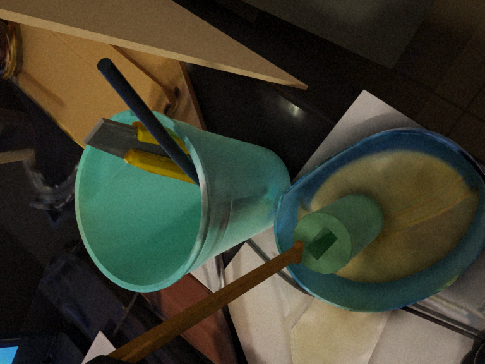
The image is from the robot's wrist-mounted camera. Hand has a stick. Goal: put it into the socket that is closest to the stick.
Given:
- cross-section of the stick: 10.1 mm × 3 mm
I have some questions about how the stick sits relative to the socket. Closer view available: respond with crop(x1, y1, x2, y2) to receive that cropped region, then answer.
crop(240, 160, 360, 280)
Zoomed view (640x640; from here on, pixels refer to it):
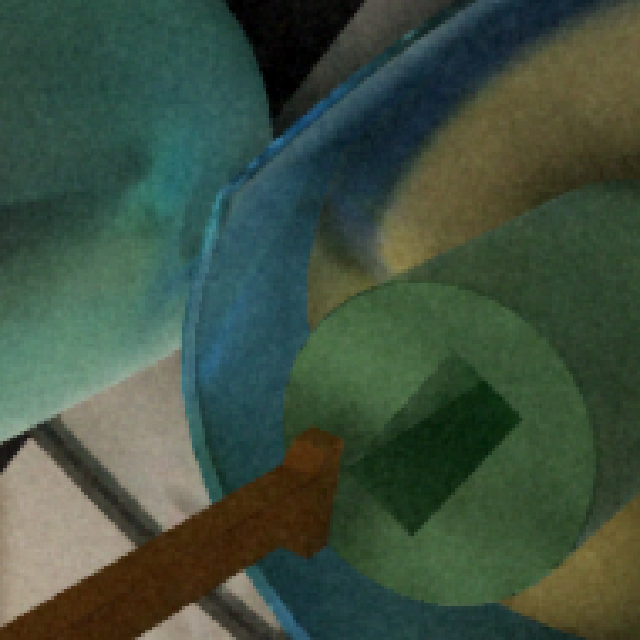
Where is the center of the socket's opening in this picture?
(433,444)
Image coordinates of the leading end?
(320,486)
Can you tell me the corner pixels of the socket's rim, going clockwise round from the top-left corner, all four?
(454,349), (524,417), (411,537), (344,469)
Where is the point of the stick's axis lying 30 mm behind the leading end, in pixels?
(126,605)
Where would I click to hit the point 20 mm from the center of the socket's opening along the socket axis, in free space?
(338,508)
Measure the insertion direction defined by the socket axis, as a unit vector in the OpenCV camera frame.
[0.51, -0.12, 0.85]
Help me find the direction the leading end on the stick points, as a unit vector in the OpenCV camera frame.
[0.58, -0.17, 0.80]
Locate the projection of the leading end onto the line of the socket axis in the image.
(421,452)
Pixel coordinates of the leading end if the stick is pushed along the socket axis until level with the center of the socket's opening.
(332,478)
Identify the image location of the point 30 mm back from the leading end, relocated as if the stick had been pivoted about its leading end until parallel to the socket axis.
(156,591)
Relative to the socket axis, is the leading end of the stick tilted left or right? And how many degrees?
right, 5°
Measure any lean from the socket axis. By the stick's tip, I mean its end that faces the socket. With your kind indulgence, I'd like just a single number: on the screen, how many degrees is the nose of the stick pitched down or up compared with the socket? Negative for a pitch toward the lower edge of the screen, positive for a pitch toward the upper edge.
+3°
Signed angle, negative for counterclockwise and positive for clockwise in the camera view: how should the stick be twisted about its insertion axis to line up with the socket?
29°
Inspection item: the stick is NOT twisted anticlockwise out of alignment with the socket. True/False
False
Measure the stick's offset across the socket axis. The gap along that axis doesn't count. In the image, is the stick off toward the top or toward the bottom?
Bottom
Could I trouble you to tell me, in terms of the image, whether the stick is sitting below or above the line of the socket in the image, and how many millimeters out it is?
Below, 4 mm
